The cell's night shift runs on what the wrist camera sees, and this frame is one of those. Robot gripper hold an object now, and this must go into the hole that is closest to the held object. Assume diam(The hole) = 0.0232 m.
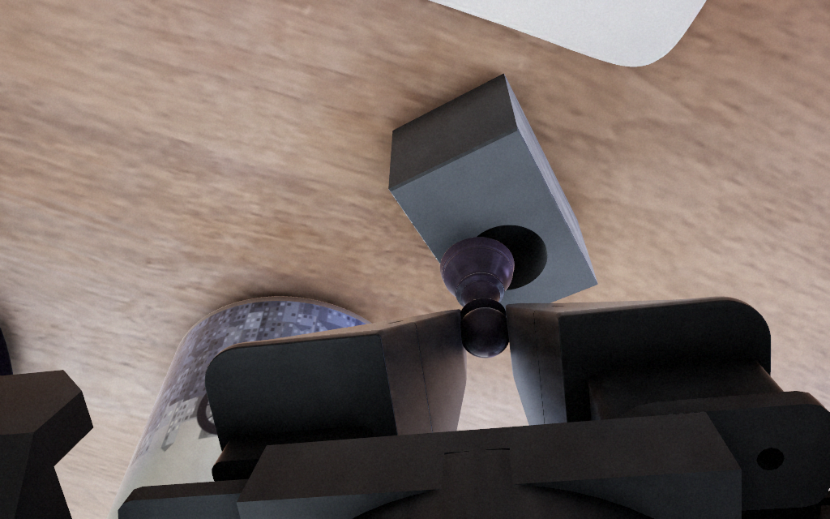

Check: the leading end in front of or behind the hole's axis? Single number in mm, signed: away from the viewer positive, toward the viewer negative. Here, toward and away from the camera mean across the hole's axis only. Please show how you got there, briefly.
Leading end at (476, 266), hole at (505, 258)
Gap along the axis ≈ 7.1 mm
Pushed straight in, it lands at (475, 250)
Its miss has a component of 12.2 px toward the viewer
Scale that way ≈ 2.82 px/mm
Offset = 12.2 / 2.82 = 4.3 mm
=> -4.3
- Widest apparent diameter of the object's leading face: 75 px
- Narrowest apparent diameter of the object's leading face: 58 px
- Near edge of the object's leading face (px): (472, 236)
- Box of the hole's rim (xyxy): [464, 225, 547, 290]
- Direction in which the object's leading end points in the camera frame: [0.00, -0.61, 0.80]
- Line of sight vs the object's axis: 38 degrees
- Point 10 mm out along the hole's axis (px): (509, 281)
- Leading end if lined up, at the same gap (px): (508, 275)
